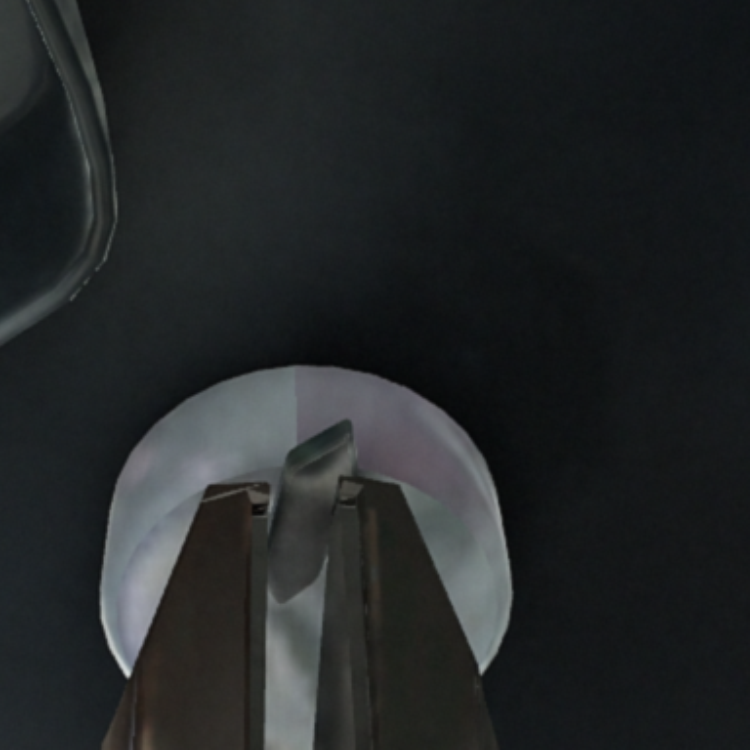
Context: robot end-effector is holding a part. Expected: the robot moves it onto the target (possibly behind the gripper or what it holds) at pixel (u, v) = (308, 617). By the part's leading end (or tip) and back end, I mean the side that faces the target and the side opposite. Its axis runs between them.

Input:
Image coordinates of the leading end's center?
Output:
(308, 506)
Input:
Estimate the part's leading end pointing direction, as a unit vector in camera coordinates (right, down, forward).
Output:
[-0.06, -0.59, 0.81]
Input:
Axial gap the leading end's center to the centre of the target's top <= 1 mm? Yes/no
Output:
no
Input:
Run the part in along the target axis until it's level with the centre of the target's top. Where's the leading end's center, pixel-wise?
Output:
(306, 461)
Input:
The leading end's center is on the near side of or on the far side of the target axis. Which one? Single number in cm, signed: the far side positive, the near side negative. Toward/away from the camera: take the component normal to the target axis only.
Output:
-1.71
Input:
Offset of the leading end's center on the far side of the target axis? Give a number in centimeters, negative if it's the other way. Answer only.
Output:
-1.71
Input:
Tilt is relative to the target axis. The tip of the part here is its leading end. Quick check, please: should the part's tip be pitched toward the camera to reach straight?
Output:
No
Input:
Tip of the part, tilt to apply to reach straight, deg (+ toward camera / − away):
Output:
-4.1°
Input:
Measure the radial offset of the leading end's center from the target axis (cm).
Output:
1.71 cm
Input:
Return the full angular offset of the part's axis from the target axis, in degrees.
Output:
4.1°
